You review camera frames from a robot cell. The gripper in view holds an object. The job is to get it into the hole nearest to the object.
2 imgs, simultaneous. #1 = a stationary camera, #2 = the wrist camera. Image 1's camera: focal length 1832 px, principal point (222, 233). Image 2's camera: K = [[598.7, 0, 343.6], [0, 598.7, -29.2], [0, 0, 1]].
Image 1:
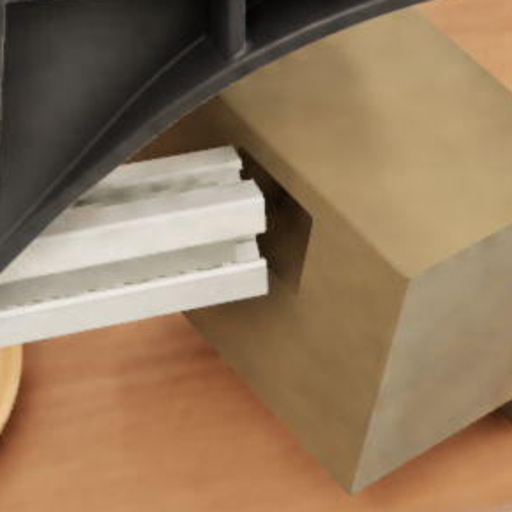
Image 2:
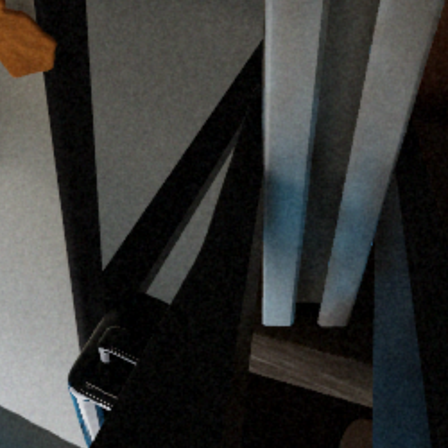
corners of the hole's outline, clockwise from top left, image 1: (239, 143), (313, 217), (296, 297), (225, 224)
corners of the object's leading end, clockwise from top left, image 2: (267, 236), (347, 238), (349, 326), (261, 325)

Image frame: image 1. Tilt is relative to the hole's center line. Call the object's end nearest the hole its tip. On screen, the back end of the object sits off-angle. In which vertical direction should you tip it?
Down

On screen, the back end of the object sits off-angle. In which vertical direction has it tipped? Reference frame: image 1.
Up
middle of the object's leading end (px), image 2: (306, 279)
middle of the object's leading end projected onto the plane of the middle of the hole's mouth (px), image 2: (313, 288)
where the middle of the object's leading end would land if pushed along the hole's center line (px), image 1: (273, 206)

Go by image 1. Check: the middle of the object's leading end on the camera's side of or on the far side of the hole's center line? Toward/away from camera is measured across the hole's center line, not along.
camera's side

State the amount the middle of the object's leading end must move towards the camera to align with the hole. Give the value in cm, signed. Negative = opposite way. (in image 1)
-0.42
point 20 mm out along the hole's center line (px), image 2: (297, 237)

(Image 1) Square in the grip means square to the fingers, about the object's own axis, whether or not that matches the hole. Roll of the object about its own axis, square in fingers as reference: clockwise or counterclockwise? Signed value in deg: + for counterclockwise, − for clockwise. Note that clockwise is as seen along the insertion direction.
0
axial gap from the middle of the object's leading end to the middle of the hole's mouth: 0.60 cm

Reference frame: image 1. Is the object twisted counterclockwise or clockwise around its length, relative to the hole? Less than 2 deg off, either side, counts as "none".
counterclockwise

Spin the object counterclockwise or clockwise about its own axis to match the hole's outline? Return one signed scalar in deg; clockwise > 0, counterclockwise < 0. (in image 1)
18
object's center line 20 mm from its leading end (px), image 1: (144, 239)
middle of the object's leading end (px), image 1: (248, 219)

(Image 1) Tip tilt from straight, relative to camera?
15° toward the camera.

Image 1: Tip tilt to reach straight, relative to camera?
15° away from the camera.
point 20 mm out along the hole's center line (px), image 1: (183, 262)

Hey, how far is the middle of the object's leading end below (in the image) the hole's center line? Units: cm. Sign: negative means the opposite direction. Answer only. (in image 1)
-0.19
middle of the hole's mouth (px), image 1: (268, 221)
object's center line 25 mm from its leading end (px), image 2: (312, 237)
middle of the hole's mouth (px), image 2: (321, 271)
